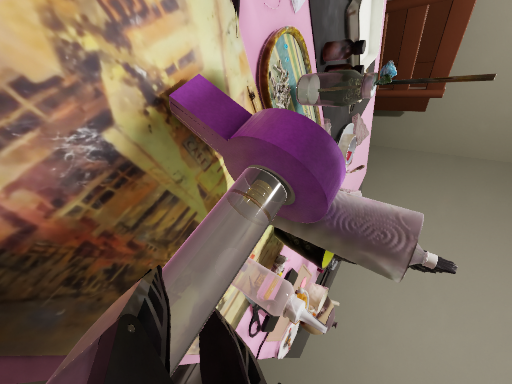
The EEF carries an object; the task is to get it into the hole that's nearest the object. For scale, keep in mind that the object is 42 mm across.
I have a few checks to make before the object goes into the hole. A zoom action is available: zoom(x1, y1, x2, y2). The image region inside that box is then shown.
zoom(120, 140, 330, 350)
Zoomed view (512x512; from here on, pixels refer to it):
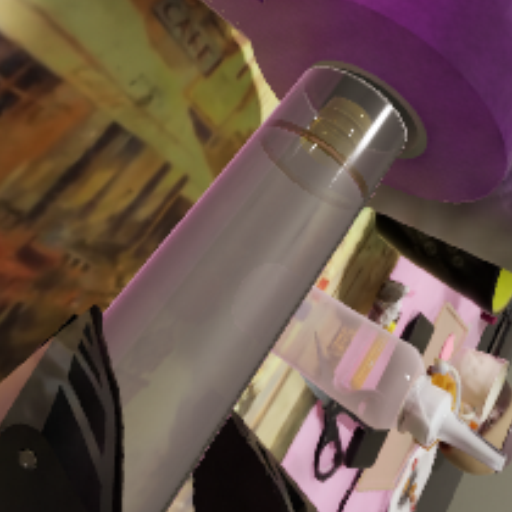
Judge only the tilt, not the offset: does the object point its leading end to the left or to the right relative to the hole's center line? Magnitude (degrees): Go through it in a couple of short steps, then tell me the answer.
Leading end at (352, 112)
50 mm back along its center line: (264, 231)
If it were straight, that would be at (263, 230)
The difference has a component of 1.2 px to the right
At about 3.33 px/mm, that's 1.2 / 3.33 = 0.4 mm
Its tail end leans asin(0.4 / 50) = 0° that way
=> 0°
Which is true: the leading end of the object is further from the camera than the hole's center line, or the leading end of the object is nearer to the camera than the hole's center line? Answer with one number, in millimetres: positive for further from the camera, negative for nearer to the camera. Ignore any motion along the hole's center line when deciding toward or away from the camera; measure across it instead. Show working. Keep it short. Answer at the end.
Leading end at (352, 112), hole at (364, 112)
Gap along the axis ≈ 5.1 mm
Pushed straight in, it lands at (360, 101)
Its miss has a component of 6.6 px nearer to the camera
Scale that way ≈ 1.32 px/mm
Offset = 6.6 / 1.32 = 5.0 mm
=> -5.0
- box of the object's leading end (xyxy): [302, 66, 406, 152]
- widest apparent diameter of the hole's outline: 122 px
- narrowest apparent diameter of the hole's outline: 56 px
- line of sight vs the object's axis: 62°
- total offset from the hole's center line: 6.1 mm
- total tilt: 1°
